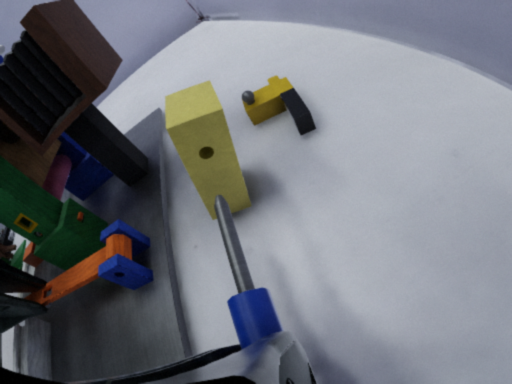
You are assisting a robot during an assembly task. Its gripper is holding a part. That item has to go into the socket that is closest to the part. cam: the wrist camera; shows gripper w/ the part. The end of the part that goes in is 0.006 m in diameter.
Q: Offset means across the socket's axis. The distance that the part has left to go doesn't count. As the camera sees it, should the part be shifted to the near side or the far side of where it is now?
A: the near side

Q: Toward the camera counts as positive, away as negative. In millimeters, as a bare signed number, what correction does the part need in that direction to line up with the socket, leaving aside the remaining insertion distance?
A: 6.1

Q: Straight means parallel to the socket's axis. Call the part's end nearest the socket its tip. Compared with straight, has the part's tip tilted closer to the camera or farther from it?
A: Closer to the camera.

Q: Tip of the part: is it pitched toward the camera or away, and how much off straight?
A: Toward, 7°
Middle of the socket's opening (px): (206, 152)
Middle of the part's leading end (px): (218, 196)
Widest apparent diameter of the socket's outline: 15 px
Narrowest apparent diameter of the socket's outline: 12 px
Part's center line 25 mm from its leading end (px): (233, 249)
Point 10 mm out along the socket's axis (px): (209, 165)
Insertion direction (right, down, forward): [-0.30, -0.69, 0.65]
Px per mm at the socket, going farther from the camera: 1.7
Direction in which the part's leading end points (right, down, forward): [-0.30, -0.78, 0.55]
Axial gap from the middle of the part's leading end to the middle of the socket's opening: 23.3 mm
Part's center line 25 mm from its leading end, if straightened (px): (233, 245)
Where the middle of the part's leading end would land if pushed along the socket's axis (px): (209, 162)
